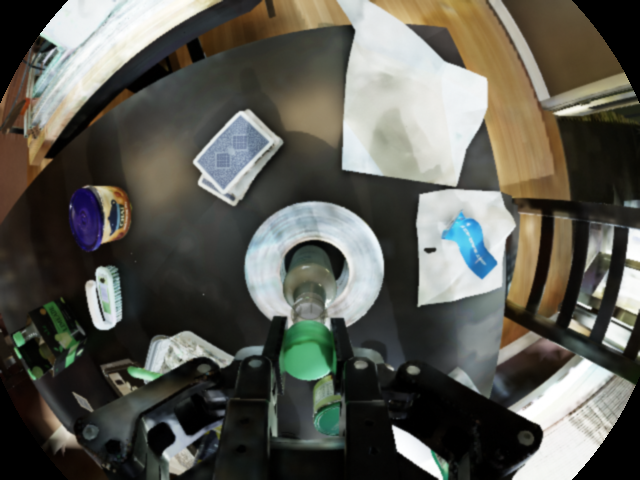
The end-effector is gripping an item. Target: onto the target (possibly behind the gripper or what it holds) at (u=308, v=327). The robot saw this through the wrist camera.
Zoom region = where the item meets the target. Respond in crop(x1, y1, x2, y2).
crop(260, 270, 370, 380)
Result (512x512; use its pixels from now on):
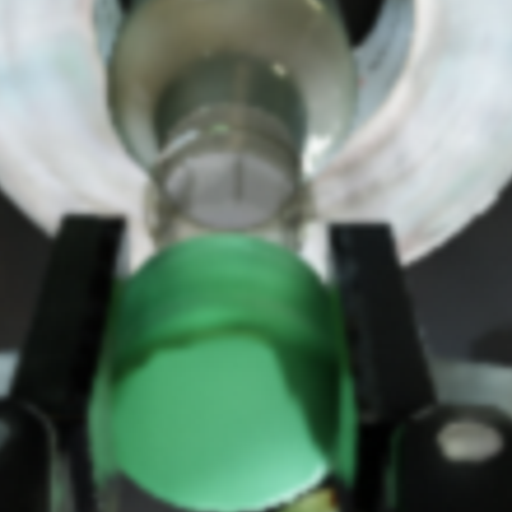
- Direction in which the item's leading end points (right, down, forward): [-0.04, -0.17, 0.98]
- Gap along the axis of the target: 24.5 mm
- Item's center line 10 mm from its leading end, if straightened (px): (225, 378)
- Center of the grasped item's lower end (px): (226, 327)
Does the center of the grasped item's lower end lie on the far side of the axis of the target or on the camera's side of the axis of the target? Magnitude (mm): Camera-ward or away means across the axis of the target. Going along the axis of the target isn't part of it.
5.8 mm to the camera's side
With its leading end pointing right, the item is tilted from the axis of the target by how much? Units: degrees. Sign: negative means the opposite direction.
-0.5
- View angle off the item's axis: 33.7°
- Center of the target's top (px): (227, 265)
